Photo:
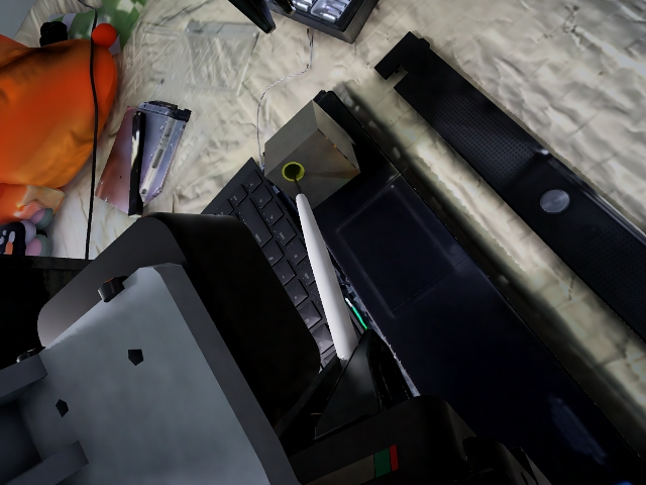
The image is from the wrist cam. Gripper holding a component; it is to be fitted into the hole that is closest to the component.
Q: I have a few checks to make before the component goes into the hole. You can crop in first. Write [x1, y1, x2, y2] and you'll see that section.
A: [240, 130, 350, 240]
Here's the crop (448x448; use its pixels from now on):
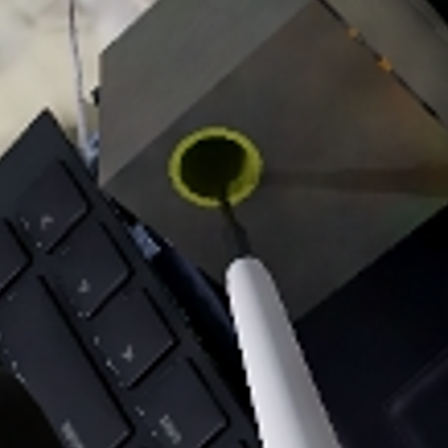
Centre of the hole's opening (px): [215, 168]
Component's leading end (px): [218, 183]
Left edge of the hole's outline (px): [178, 171]
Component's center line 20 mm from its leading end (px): [246, 274]
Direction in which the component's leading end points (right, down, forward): [-0.25, -0.76, 0.59]
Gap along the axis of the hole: 2 mm
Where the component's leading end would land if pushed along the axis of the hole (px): [217, 178]
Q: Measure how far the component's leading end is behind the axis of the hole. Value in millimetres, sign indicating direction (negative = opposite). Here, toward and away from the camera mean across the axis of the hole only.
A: 2
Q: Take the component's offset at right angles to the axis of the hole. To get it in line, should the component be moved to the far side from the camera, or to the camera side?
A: To the camera side, 2 mm.
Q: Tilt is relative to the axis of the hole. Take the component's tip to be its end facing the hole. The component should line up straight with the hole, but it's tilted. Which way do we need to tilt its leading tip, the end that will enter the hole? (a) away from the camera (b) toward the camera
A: a
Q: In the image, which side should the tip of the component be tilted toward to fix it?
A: Right
